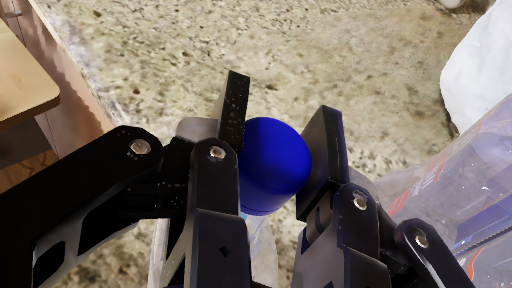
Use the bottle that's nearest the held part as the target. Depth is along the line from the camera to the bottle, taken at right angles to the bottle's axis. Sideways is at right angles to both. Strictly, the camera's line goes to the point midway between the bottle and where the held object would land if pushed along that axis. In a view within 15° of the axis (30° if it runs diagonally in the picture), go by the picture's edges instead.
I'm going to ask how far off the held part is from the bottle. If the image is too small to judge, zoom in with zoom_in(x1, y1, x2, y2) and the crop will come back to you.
zoom_in(190, 110, 340, 260)
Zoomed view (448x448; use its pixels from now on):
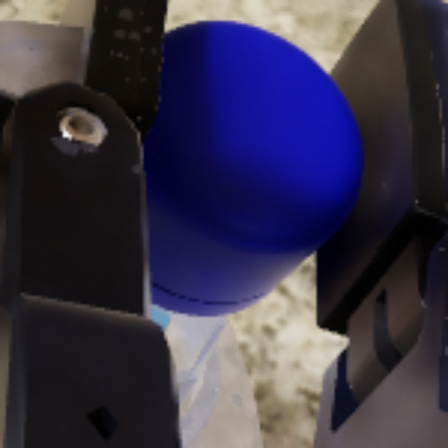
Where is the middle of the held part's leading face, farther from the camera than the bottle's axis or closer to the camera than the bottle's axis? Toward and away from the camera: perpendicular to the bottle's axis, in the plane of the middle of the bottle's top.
Farther
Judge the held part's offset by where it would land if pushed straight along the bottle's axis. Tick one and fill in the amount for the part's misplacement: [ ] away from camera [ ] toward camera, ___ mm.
Away from camera, 2.1 mm
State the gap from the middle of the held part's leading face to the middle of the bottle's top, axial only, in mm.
25.6
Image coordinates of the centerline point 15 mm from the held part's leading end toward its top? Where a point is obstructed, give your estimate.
(236, 142)
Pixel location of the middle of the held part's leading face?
(185, 204)
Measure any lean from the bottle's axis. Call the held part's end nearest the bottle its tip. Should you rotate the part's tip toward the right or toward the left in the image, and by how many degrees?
Toward the right, 7.5°
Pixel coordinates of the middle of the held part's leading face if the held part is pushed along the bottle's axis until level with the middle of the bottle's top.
(141, 292)
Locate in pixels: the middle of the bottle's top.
(142, 308)
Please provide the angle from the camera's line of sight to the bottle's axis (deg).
26.6
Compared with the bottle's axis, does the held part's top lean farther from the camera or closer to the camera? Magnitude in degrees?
3.9 deg farther
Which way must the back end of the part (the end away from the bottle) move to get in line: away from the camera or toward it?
Toward it
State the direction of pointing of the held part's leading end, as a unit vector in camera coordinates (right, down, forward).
[-0.38, 0.53, 0.76]
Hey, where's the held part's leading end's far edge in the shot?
(227, 121)
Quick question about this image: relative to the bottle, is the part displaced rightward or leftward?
It's displaced leftward.
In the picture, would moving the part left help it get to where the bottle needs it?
No
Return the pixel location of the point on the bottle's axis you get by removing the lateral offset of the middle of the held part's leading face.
(187, 222)
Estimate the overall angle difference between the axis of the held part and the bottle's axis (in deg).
8.4
